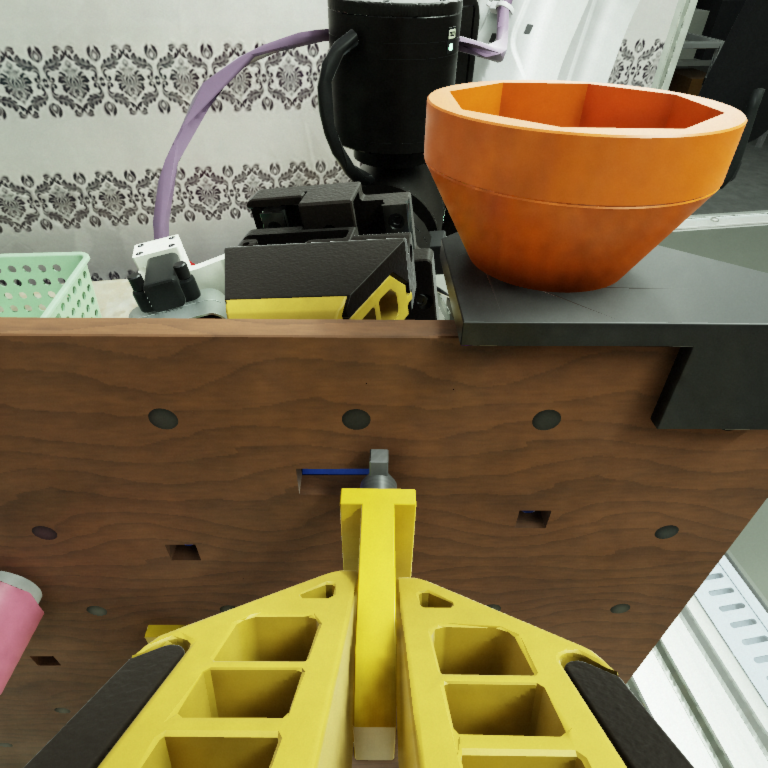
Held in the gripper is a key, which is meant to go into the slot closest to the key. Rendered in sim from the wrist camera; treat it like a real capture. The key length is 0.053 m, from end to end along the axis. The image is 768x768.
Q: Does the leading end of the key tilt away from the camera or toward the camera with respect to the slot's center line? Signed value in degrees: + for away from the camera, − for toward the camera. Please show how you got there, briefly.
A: If it were straight, the key would be seen about 49° from end-on
It's seen about 46° from end-on
Its tail end leans 49 - 46 = 3° toward the camera, so its leading end points away from the camera
=> 3
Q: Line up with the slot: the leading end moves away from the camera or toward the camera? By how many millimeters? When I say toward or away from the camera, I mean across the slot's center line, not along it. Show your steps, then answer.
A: Leading end at (378, 474), slot at (336, 481)
Gap along the axis ≈ 2.1 mm
Pushed straight in, it lands at (378, 467)
Its miss has a component of 15.6 px toward the camera
Scale that way ≈ 2.87 px/mm
Offset = 15.6 / 2.87 = 5.4 mm
=> Away, 5.4 mm
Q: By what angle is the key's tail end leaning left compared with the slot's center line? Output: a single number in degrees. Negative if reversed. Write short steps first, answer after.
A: Leading end at (378, 474)
50 mm back along its center line: (374, 722)
If it were straight, that would be at (380, 729)
The difference has a component of 6.5 px left
At about 6.69 px/mm, that's 6.5 / 6.69 = 1.0 mm
Its tail end leans asin(1.0 / 50) = 1° that way, so its leading end points right
=> 1
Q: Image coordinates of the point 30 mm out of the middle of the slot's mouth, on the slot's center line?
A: (327, 605)
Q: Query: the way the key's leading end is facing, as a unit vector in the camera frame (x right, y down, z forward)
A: [0.00, -0.60, 0.80]
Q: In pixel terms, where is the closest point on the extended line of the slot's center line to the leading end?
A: (335, 488)
